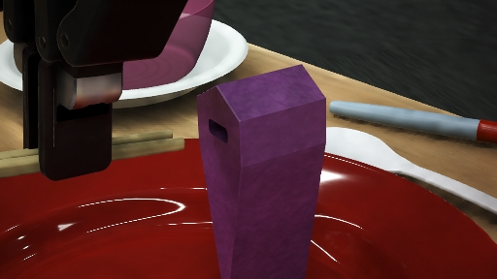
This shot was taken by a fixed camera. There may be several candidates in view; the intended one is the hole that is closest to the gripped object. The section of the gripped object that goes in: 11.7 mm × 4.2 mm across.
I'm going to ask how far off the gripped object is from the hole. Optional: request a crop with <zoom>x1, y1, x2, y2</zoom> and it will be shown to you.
<zoom>90, 40, 250, 200</zoom>
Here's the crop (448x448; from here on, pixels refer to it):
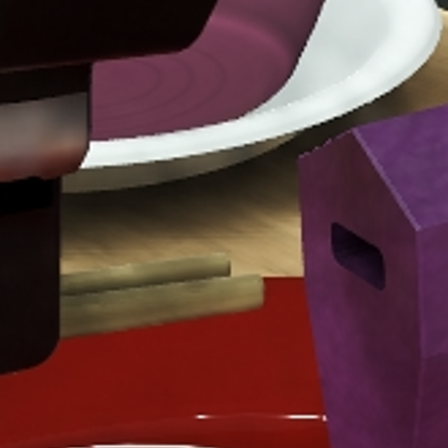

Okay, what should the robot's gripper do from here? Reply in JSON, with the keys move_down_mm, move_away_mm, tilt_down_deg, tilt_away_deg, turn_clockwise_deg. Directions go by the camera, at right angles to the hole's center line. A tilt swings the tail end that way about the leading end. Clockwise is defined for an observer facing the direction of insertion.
{"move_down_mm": 0.9, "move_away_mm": 4.9, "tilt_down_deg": 6, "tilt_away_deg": 6, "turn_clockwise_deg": 0}

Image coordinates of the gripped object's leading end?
(241, 280)

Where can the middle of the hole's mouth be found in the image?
(357, 255)

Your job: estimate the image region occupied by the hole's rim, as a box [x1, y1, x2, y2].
[331, 221, 384, 290]

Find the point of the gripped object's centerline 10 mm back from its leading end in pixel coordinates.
(169, 290)

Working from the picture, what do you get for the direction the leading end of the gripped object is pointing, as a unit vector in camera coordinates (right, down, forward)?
[0.81, -0.12, 0.57]

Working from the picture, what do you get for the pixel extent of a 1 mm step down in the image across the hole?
7.9

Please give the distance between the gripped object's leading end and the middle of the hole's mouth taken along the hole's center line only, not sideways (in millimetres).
19

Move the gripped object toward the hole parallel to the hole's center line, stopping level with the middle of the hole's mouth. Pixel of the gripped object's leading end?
(372, 244)

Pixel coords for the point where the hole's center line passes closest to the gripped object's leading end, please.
(227, 291)

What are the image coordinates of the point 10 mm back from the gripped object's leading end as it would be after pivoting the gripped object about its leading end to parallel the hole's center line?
(167, 300)
